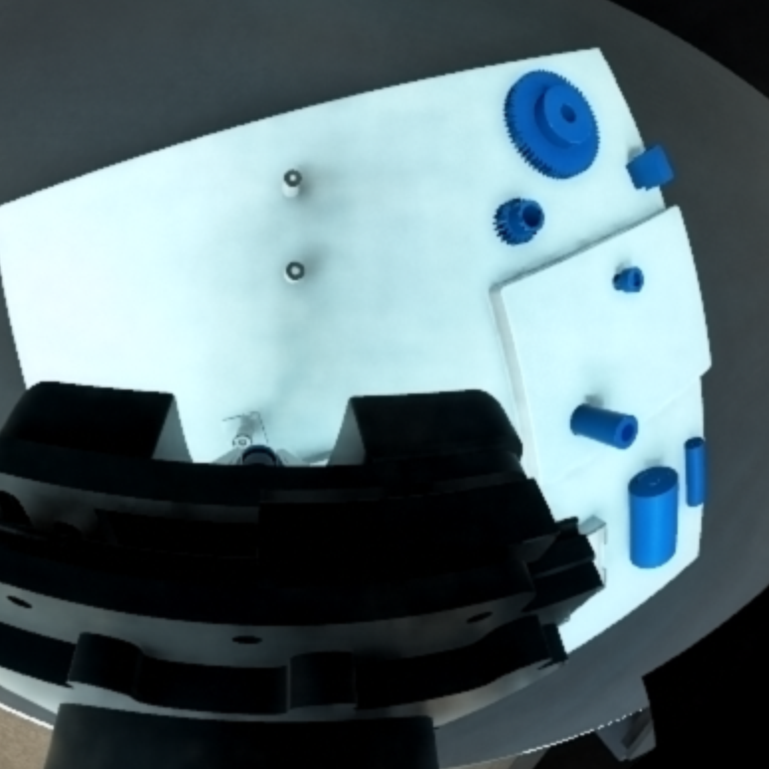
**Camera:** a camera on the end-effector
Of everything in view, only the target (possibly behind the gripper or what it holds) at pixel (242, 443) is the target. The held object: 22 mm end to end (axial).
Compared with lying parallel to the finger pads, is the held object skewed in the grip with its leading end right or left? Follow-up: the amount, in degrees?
Unclear from this view: somewhere between 15° left and 32° right. A closer look or another angle would help.
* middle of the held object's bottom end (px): (258, 460)
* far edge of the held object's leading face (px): (256, 476)
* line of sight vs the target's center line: 17°
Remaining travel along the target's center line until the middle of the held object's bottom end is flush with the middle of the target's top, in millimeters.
Hard to tell from this far: about 4 to 25 mm. A closer look would help.
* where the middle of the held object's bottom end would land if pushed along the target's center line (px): (259, 445)
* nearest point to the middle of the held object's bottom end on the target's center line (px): (239, 459)
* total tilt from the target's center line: 8°
